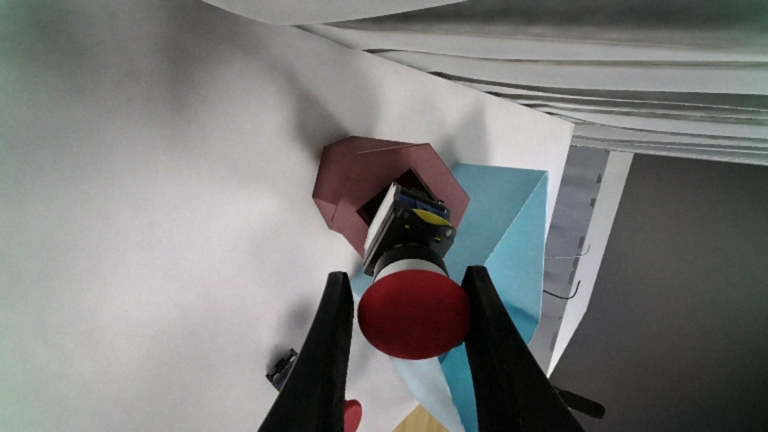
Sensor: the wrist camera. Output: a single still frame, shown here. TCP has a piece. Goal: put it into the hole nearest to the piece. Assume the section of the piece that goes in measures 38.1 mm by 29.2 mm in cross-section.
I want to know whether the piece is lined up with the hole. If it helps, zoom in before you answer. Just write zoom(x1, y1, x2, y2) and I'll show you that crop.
zoom(250, 130, 530, 410)
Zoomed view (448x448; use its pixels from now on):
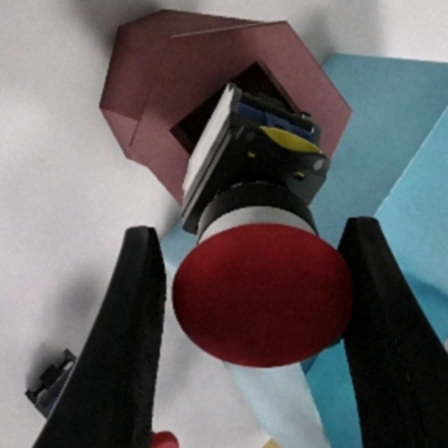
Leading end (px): (247, 137)
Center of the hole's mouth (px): (241, 129)
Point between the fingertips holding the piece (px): (254, 239)
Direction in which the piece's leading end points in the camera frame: [0.02, -0.47, 0.88]

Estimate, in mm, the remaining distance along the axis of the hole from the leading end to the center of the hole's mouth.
Can't tell exactly from nearly end-on: roughly 9 to 28 mm. A look from the side would settle it.
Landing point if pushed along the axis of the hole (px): (243, 129)

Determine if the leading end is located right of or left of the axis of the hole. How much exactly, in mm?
Right, 0.5 mm

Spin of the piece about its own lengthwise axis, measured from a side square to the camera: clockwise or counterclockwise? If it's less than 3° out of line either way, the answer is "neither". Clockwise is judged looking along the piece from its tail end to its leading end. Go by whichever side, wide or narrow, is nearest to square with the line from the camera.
Clockwise

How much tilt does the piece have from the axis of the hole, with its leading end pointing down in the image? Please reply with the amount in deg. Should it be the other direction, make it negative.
-16

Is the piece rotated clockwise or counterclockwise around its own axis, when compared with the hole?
Counterclockwise

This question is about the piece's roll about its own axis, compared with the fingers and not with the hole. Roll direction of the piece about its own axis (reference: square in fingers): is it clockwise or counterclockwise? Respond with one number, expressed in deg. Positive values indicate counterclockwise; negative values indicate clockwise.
-29

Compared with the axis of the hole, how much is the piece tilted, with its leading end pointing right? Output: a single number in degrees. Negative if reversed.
4

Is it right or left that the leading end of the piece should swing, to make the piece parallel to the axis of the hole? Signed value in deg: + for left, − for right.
4
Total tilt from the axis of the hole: 16°
